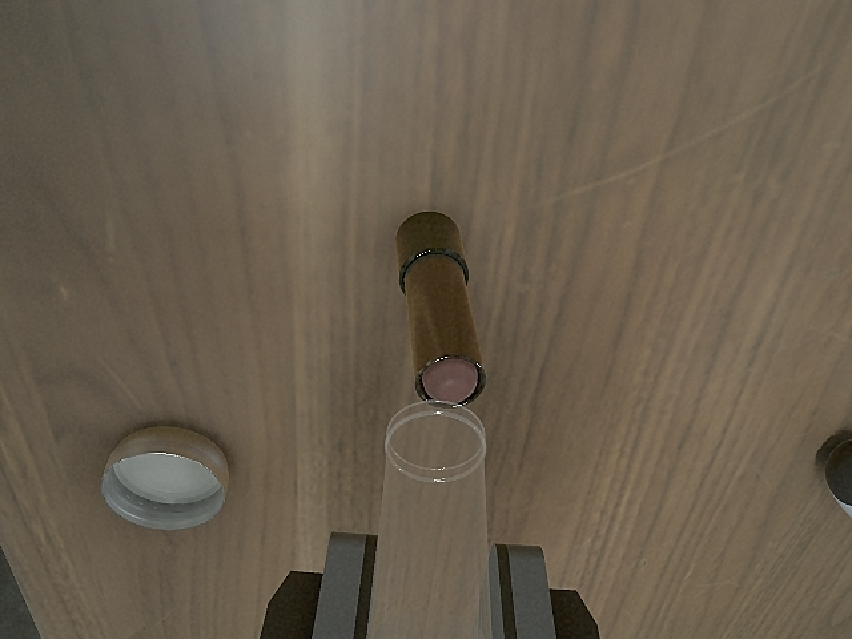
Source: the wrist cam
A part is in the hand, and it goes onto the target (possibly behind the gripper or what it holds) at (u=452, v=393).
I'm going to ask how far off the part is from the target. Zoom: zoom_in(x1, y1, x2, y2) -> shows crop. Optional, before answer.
zoom_in(260, 300, 580, 620)
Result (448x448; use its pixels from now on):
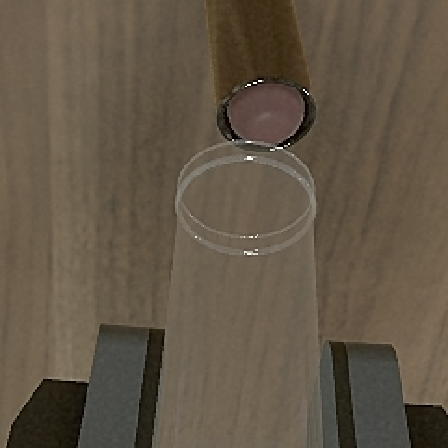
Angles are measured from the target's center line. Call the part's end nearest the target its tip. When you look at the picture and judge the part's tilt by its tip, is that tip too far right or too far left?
The tip is too far right.
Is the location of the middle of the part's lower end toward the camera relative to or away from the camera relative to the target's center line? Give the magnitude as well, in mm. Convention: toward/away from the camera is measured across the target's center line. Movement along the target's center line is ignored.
4.8 mm toward
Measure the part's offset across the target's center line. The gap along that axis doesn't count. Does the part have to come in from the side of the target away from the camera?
No
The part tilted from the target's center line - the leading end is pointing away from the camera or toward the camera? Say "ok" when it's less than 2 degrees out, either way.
ok
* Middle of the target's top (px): [269, 131]
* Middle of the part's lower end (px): [246, 190]
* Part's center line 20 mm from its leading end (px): [242, 317]
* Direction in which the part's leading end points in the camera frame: [0.03, -0.59, 0.80]
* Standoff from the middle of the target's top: 15.4 mm
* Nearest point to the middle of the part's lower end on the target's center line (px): [281, 210]
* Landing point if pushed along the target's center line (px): [236, 111]
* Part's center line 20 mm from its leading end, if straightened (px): [261, 318]
